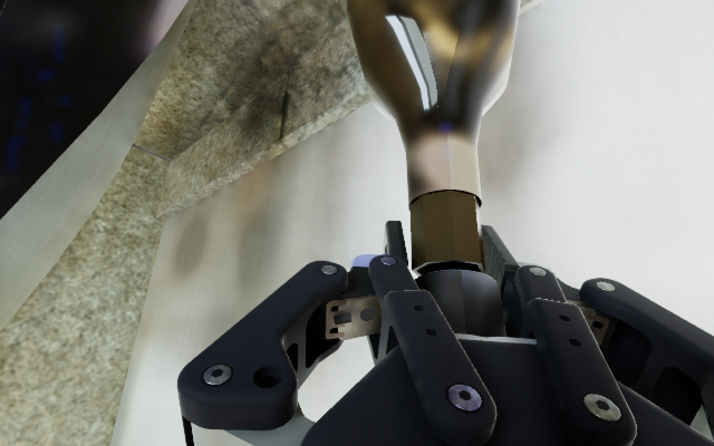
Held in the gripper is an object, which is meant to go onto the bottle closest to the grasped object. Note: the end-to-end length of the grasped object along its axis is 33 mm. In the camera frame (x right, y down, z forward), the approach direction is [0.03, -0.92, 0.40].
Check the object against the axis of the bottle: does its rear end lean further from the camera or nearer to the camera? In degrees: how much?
9 deg nearer
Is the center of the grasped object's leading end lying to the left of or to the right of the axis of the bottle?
right
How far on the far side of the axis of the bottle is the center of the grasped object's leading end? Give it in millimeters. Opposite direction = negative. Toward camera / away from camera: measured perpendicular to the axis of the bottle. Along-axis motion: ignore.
0
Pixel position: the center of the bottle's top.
(448, 271)
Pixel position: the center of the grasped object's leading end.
(452, 286)
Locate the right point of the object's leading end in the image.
(499, 285)
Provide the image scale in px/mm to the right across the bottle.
2.9
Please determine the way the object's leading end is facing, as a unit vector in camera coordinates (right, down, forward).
[0.07, -0.85, 0.53]
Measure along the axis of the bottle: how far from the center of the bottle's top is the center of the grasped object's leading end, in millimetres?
6 mm
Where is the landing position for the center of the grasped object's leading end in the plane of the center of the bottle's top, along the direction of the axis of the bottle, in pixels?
(451, 271)
